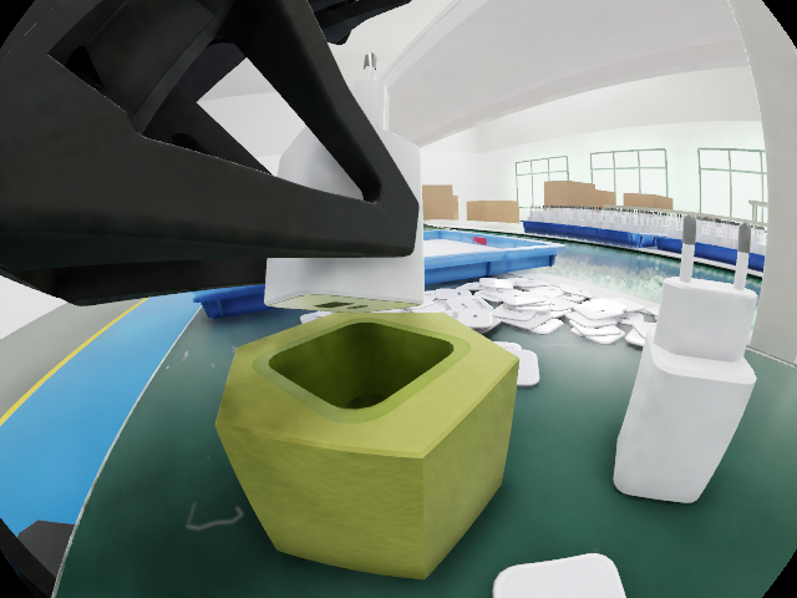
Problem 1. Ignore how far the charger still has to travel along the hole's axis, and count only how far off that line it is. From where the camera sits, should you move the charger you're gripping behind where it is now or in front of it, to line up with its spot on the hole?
In front
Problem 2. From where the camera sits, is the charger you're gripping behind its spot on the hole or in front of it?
Behind
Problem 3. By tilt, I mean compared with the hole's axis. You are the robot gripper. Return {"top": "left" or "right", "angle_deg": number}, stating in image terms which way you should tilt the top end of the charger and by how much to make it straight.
{"top": "left", "angle_deg": 7}
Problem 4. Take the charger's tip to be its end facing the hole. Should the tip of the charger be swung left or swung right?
It should be swung right.
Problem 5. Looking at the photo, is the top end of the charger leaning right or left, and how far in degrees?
Right, 7°
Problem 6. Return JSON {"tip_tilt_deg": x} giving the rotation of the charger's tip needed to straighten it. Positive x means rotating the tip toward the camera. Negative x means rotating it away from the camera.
{"tip_tilt_deg": -23}
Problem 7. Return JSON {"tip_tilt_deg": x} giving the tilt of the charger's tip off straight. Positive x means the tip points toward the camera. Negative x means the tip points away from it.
{"tip_tilt_deg": 23}
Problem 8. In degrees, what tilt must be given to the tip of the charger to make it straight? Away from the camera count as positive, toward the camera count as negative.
+23°
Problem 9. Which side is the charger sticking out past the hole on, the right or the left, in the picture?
left
